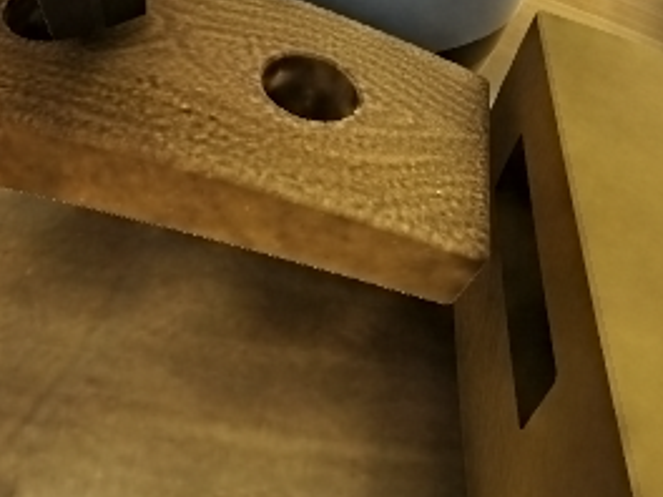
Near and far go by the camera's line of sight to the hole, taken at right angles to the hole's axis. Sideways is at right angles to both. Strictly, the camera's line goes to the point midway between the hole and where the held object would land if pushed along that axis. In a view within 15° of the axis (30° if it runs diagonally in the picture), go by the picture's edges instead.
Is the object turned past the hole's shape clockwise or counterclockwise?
clockwise
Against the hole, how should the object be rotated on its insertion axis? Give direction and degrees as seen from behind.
Anticlockwise 2°
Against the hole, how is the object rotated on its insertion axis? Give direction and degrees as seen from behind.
Clockwise 2°
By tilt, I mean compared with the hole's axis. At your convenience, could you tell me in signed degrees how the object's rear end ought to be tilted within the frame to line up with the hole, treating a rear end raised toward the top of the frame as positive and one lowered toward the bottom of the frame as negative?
-10°
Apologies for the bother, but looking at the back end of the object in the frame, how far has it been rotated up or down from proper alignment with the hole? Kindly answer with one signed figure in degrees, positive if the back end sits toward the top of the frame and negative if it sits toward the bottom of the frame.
+10°
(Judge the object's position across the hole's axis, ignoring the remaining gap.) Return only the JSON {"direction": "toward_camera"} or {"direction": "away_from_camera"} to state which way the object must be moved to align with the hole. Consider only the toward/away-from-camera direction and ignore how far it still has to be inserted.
{"direction": "toward_camera"}
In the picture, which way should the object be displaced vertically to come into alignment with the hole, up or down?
Down
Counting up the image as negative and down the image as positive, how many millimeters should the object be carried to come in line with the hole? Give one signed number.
+10 mm
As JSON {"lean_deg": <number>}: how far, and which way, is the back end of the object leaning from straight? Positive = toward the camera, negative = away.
{"lean_deg": 7}
